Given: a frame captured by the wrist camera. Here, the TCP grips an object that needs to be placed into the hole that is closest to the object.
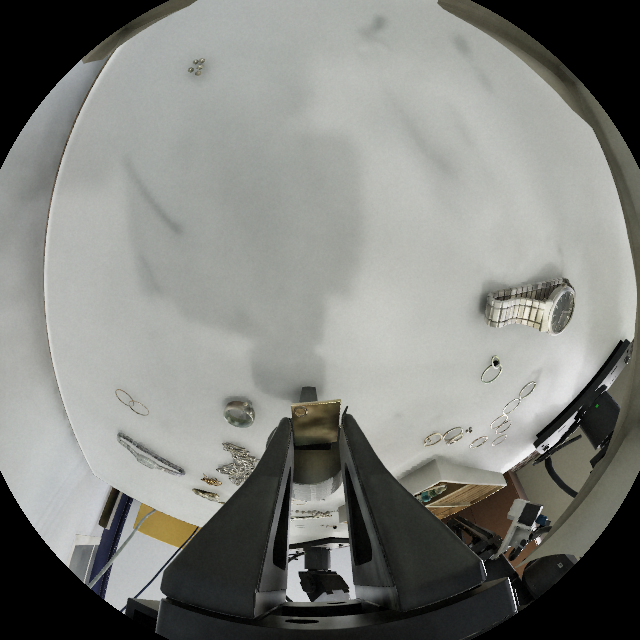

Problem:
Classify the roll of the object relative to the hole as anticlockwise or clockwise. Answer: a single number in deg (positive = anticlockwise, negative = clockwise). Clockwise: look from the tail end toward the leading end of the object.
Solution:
6
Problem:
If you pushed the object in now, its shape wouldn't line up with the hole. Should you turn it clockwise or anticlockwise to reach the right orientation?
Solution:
Turn it clockwise.
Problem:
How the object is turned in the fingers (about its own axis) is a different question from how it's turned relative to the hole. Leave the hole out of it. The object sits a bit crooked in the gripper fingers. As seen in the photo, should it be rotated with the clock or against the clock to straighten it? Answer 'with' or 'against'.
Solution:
with
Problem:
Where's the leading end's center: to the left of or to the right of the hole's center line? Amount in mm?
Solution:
Right, 4.0 mm
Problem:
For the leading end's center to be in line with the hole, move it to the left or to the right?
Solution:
Left
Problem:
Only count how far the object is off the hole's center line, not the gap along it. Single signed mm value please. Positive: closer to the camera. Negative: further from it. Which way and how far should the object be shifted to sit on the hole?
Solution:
0.9
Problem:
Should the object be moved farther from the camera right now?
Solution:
No
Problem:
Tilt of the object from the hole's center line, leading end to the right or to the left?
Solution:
Right
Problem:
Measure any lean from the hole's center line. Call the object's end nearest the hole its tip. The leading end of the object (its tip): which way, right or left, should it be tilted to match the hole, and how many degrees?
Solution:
Left, 3°
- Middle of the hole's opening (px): (307, 446)
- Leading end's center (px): (316, 443)
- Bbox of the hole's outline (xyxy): [283, 443, 331, 449]
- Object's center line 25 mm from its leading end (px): (313, 410)
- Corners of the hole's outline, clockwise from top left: (284, 443), (331, 443), (331, 449), (283, 449)
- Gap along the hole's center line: 1.6 mm
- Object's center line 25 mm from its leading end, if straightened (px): (316, 409)
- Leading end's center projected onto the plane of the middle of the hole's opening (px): (316, 445)
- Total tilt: 3°
